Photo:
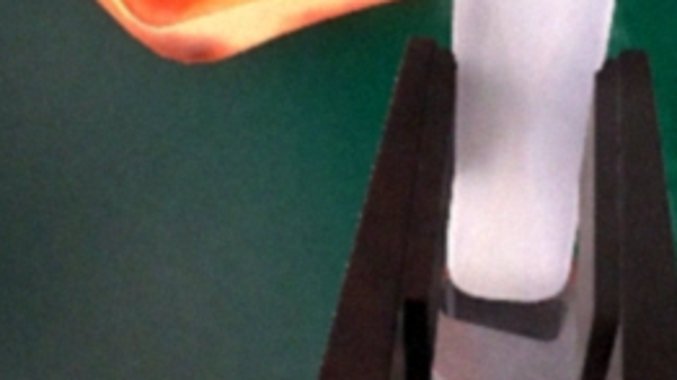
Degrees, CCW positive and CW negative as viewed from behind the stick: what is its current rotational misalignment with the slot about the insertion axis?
11°

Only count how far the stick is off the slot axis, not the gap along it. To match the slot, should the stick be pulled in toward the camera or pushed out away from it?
Pulled in

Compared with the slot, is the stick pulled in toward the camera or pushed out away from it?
Pushed out

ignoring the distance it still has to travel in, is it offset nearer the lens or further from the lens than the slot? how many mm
further from the lens, 2.6 mm

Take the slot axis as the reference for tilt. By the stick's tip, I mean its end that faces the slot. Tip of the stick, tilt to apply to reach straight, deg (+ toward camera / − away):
-7°

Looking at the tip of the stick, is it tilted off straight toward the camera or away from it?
Toward
